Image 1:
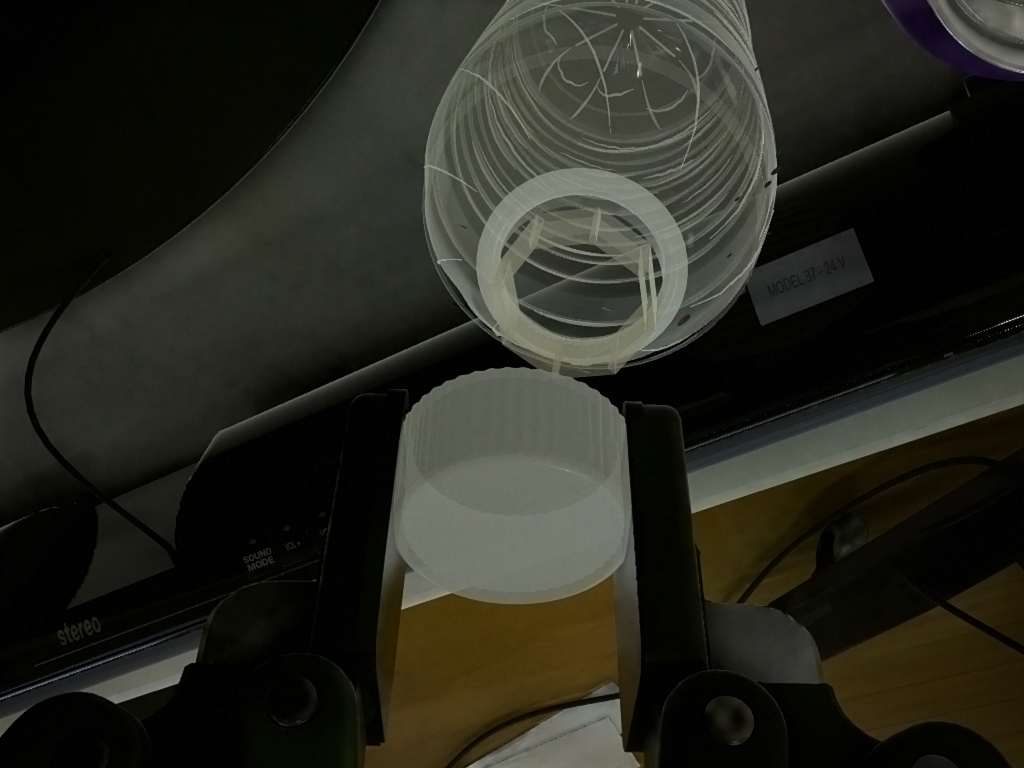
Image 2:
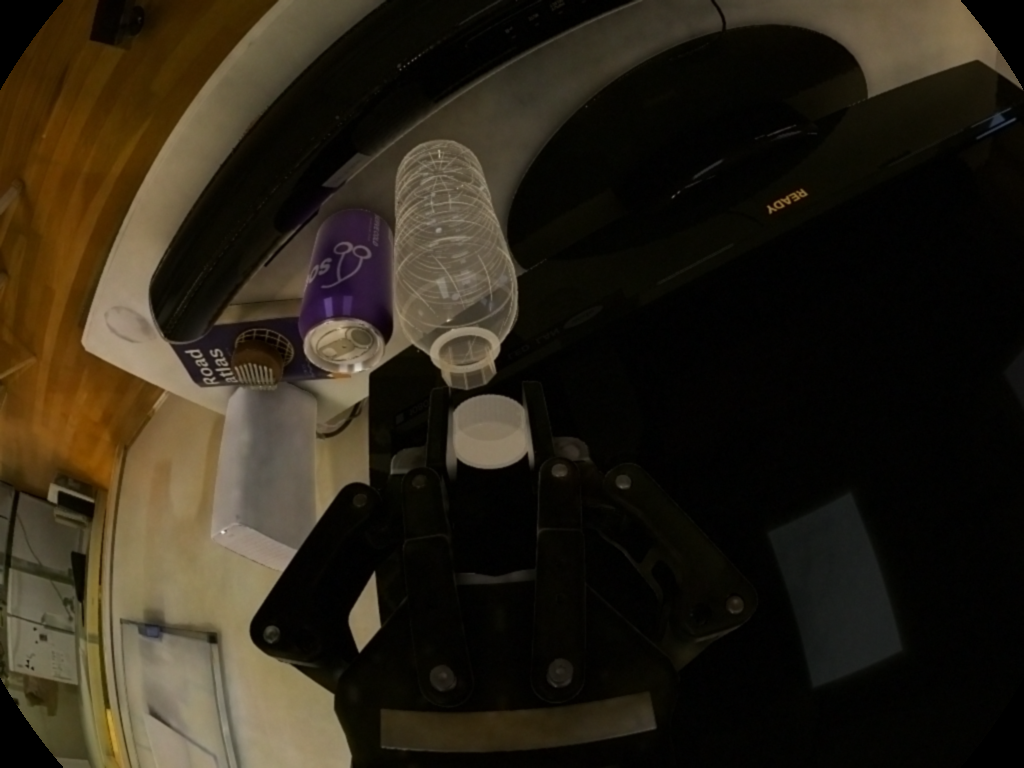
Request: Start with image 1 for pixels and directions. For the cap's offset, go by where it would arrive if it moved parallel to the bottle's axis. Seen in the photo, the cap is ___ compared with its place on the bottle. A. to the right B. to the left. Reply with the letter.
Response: B
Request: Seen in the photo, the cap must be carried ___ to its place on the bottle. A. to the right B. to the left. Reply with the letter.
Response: A
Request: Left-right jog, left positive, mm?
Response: -4 mm
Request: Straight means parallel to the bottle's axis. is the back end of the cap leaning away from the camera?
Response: yes
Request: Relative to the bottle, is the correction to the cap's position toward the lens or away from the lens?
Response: Toward the lens
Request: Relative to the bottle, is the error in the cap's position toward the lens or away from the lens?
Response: Away from the lens
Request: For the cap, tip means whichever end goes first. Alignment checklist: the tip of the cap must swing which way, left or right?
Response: right
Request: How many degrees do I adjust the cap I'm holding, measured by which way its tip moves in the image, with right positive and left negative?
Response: 9°
